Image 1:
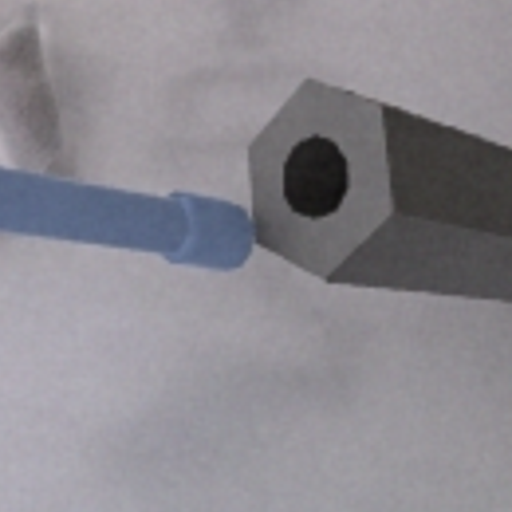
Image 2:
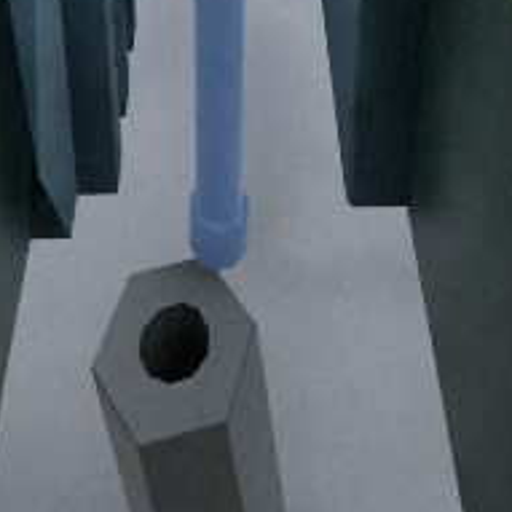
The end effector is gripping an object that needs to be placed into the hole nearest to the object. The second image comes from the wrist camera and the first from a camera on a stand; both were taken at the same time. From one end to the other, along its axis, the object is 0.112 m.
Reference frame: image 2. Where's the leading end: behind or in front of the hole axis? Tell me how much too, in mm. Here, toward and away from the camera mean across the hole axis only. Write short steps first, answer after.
Image 2: leading end at (219, 243), hole at (174, 342)
Image 1: leading end at (233, 237), hole at (315, 177)
Let g be the gap along the axis, d the offset away from image 2's camera, and s the offset to the right in image 2
s ≈ 7.4 mm
In image 2 it looks 7.1 mm out along the axis: 0.47 g + 0.88 d - 0.05 s = 7.1
In image 1 it looks 6.6 mm out along the axis: 0.65 g + 0.06 d + 0.76 s = 6.6
Solving: g = 0.8 mm, d = 8.1 mm
=> 8.1 mm behind
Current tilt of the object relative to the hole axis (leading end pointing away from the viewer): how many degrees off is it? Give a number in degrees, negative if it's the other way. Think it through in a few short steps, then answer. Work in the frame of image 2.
Leading end at (219, 243)
30 mm back along its center line: (216, 73)
If it were straight, that would be at (190, 73)
The difference has a component of 7.5 px toward the viewer
At about 8.04 px/mm, that's 7.5 / 8.04 = 0.9 mm
Its tail end leans asin(0.9 / 30) = 2° that way, so its leading end points away from the viewer
=> 2
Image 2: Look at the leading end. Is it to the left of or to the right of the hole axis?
Right
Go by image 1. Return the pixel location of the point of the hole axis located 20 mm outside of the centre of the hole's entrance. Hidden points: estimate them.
(152, 143)
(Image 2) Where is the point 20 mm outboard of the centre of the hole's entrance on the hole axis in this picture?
(150, 231)
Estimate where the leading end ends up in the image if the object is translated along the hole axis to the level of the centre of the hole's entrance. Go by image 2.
(220, 248)
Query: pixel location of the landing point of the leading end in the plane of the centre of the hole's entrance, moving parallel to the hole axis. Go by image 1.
(240, 238)
